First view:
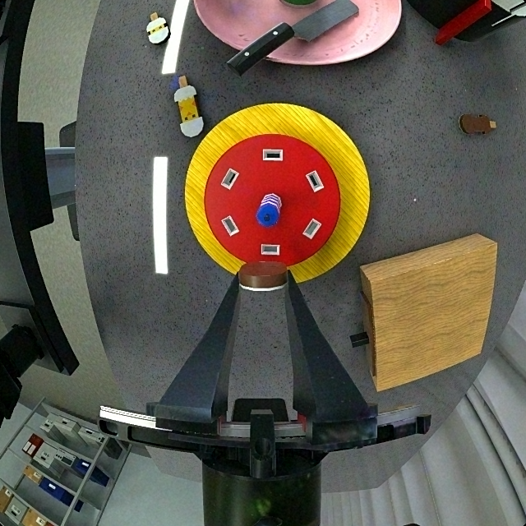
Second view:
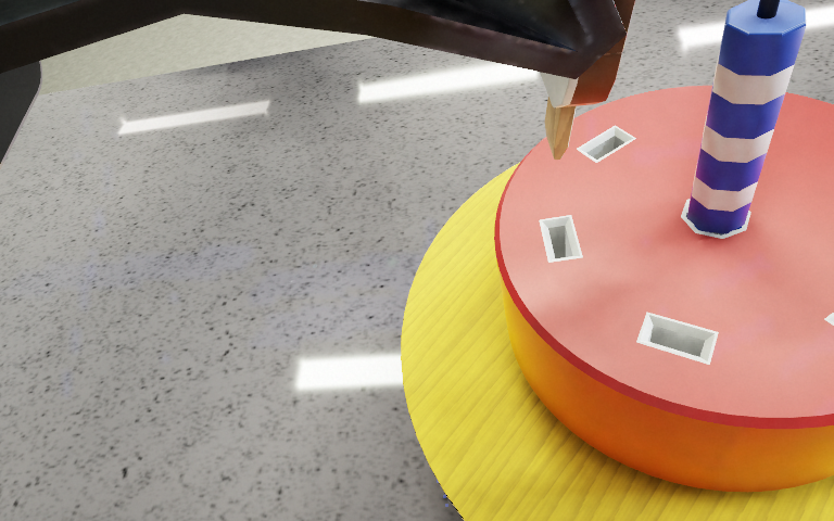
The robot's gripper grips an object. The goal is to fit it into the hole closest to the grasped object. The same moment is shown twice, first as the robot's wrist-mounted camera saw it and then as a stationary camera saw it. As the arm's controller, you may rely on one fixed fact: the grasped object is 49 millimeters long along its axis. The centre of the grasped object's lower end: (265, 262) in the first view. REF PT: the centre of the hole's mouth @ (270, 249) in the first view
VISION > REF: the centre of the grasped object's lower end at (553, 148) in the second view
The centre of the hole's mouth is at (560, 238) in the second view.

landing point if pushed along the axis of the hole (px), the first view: (267, 250)
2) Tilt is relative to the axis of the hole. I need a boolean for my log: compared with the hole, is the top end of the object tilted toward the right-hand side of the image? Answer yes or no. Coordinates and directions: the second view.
yes
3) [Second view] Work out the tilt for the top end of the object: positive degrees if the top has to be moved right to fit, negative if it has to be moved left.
-9°
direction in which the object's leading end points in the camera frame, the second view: [0.05, 0.62, 0.78]
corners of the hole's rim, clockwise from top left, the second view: (544, 222), (567, 218), (577, 254), (552, 258)
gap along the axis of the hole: 2.66 cm
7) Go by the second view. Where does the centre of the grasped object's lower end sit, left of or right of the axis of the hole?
left
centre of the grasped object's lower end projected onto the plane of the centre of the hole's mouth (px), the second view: (556, 232)
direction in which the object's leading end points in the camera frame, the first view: [0.04, -0.21, 0.98]
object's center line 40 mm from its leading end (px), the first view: (262, 278)
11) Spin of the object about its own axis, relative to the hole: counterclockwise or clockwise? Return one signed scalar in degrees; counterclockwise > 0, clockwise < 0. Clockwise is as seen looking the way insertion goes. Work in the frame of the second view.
3
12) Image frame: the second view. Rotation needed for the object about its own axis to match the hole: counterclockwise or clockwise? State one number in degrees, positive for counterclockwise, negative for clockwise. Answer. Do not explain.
-3
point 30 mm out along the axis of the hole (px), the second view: (557, 142)
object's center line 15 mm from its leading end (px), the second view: (564, 88)
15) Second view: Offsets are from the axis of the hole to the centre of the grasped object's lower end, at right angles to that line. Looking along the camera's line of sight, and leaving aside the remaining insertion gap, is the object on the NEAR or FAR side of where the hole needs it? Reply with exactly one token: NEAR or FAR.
FAR
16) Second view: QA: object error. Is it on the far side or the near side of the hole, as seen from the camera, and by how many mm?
Far side, 2.0 mm
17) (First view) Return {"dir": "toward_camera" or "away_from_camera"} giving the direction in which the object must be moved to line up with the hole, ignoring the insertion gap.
{"dir": "toward_camera"}
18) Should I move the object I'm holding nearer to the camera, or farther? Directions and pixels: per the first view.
I should move it nearer.
